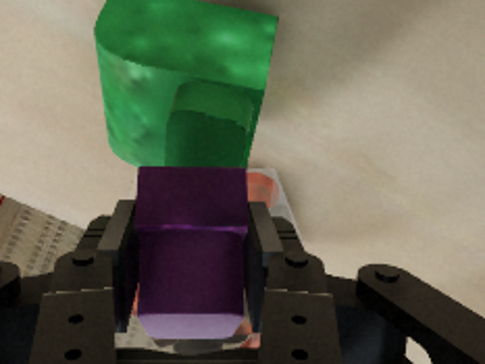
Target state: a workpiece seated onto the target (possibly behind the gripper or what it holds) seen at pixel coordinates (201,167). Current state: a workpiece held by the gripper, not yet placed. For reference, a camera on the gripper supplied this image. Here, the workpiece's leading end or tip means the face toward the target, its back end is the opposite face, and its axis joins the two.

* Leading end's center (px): (192, 204)
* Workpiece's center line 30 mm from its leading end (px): (191, 297)
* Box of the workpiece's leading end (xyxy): [137, 165, 247, 232]
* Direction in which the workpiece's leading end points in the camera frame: [-0.01, -0.90, 0.44]
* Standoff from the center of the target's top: 17.4 mm
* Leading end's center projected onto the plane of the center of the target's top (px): (202, 163)

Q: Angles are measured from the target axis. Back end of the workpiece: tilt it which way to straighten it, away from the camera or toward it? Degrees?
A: Toward the camera, 10°

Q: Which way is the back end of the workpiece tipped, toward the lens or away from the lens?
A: Away from the lens

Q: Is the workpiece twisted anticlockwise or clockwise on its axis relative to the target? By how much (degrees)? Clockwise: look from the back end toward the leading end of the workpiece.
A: Anticlockwise, 1 deg

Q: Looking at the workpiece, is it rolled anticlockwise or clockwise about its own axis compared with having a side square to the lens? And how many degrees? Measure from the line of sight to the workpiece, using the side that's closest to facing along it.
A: 0 deg

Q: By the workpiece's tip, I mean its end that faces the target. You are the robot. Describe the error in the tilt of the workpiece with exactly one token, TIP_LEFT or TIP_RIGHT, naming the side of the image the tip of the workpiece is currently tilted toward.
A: TIP_LEFT

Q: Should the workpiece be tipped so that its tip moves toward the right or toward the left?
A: Its tip should move toward the right.

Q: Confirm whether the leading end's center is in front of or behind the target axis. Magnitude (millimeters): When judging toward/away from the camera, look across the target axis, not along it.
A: In front, 2.7 mm
